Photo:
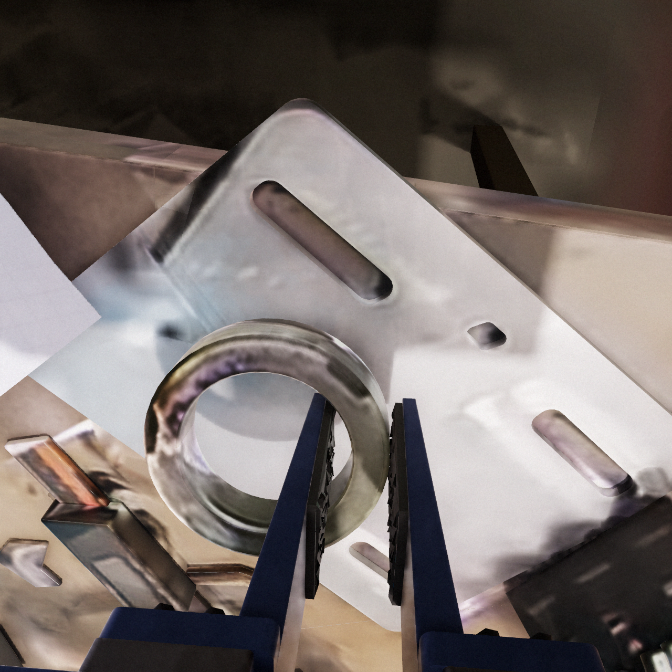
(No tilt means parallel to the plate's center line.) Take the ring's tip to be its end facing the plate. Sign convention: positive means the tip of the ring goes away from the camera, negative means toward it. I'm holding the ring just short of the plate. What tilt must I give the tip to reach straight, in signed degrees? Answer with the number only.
-12

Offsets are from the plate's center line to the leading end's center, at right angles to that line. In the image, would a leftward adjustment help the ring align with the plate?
No

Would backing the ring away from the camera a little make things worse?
No

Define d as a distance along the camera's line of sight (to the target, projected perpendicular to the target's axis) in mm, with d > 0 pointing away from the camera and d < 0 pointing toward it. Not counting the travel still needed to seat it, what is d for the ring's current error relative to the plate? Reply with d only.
-10.5
